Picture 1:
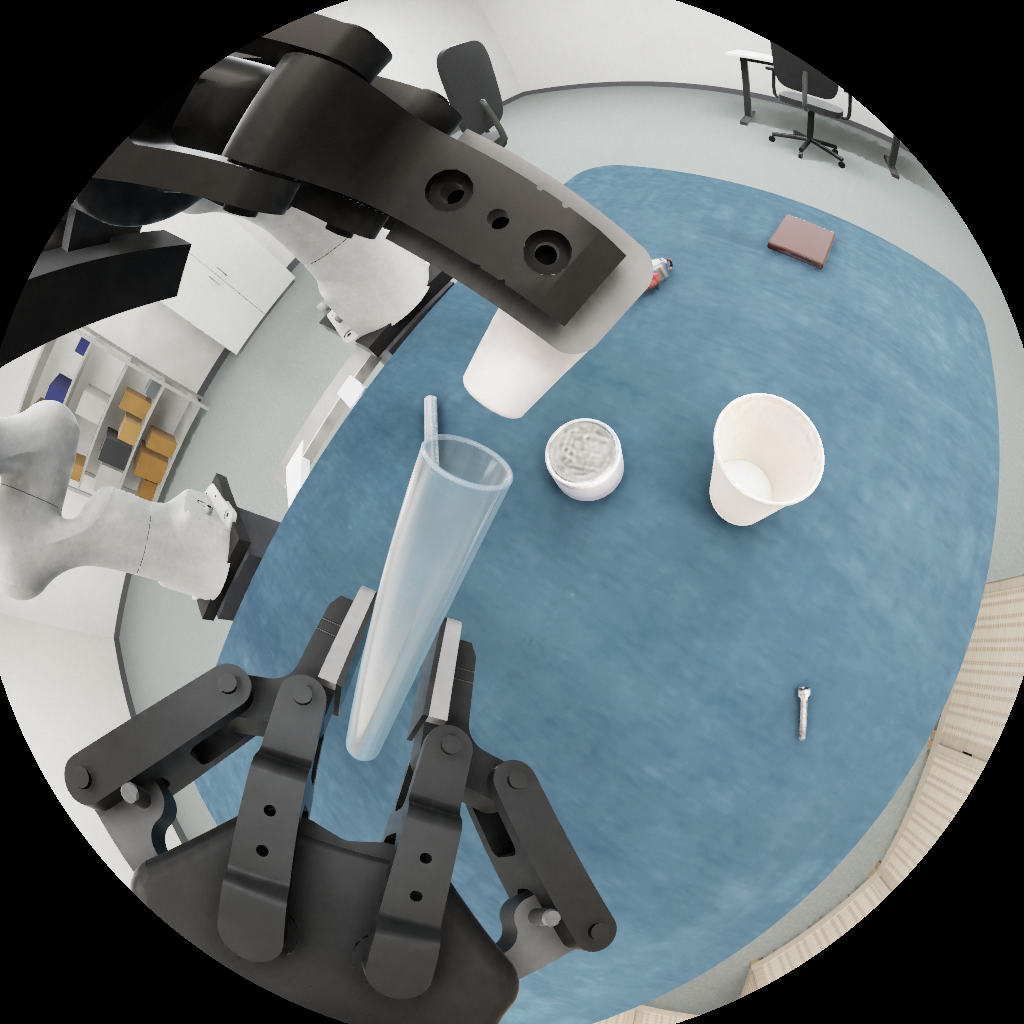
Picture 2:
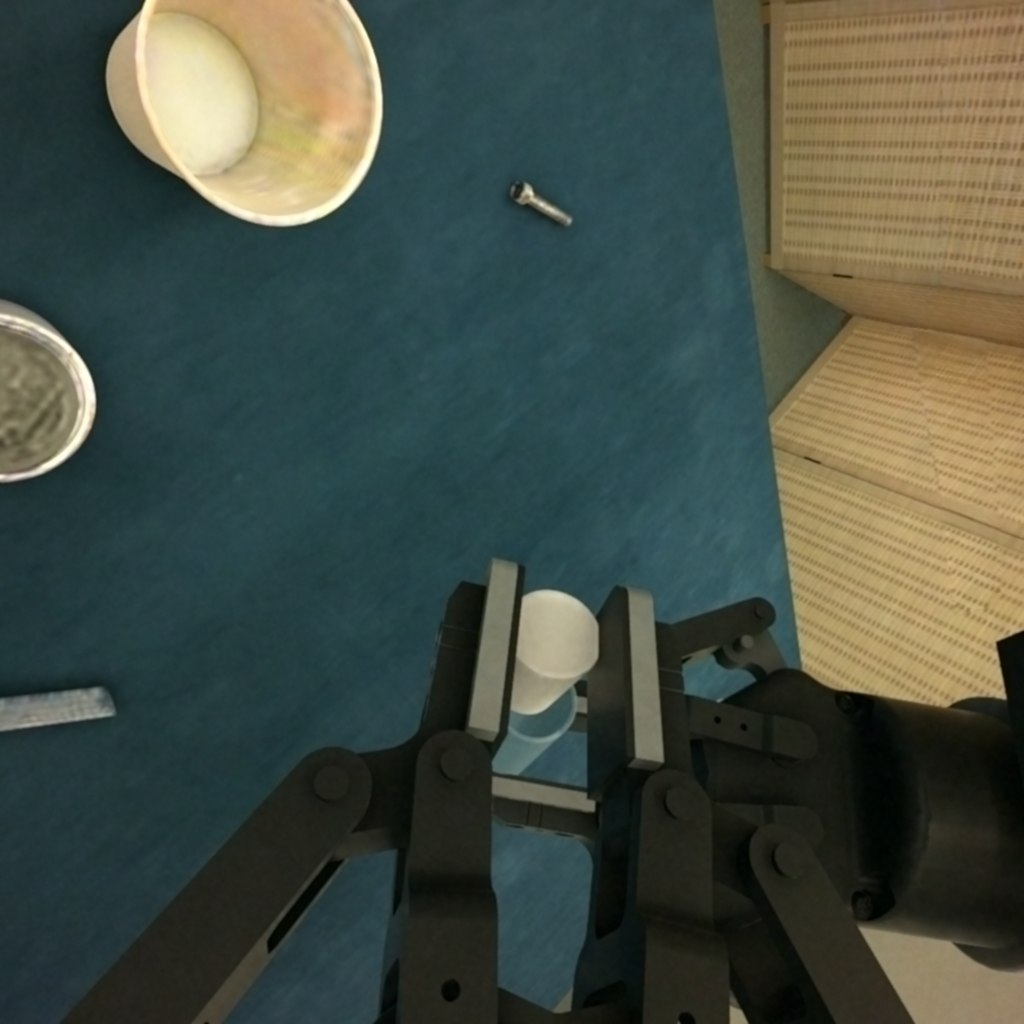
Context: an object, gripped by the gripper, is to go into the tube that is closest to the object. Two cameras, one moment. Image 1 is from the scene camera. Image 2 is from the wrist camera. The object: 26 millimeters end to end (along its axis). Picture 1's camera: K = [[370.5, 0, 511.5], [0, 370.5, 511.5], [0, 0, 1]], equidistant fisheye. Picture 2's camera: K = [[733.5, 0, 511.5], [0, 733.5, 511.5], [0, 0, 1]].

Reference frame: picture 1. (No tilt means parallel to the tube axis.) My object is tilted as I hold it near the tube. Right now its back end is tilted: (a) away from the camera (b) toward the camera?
b
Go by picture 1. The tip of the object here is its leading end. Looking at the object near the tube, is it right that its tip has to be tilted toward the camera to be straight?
Yes
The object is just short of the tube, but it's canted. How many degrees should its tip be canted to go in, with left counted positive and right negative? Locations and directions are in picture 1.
-11°
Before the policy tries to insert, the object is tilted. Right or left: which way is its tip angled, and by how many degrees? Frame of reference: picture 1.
Left, 11 degrees
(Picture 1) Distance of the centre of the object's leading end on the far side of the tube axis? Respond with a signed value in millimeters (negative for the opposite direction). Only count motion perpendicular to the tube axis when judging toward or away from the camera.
5.2
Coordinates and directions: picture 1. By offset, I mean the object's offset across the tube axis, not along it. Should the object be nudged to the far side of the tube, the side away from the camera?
No
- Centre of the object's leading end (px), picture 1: [491, 397]
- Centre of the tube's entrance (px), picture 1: [468, 458]
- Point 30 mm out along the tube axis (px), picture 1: [527, 327]
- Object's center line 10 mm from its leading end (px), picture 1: [518, 360]
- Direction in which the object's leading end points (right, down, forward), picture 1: [-0.56, 0.65, 0.51]
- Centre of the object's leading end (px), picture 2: [524, 684]
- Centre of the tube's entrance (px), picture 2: [536, 698]
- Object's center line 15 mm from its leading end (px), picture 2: [540, 655]
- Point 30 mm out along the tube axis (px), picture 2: [560, 666]
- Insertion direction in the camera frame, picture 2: [-0.15, 0.46, 0.88]
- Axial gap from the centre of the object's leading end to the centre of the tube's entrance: 12.9 mm
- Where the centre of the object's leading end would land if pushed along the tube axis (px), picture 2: [516, 697]
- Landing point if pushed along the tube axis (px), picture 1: [470, 448]
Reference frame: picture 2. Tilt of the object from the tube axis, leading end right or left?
Left
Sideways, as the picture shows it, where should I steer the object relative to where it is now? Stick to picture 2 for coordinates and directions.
Further right
